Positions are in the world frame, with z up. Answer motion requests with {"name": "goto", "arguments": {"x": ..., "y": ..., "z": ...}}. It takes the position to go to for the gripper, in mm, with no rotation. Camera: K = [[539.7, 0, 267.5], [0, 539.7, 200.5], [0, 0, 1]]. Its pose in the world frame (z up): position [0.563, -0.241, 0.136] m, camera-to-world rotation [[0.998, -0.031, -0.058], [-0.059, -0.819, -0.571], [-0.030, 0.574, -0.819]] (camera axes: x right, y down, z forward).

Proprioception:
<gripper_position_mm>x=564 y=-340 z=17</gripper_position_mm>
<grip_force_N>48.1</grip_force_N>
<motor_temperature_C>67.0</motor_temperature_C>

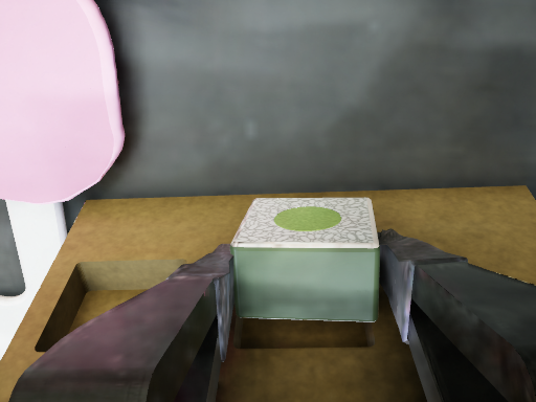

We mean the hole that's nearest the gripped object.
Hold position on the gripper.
{"name": "goto", "arguments": {"x": 564, "y": -340, "z": 17}}

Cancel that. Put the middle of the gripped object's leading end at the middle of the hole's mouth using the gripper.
{"name": "goto", "arguments": {"x": 562, "y": -345, "z": 17}}
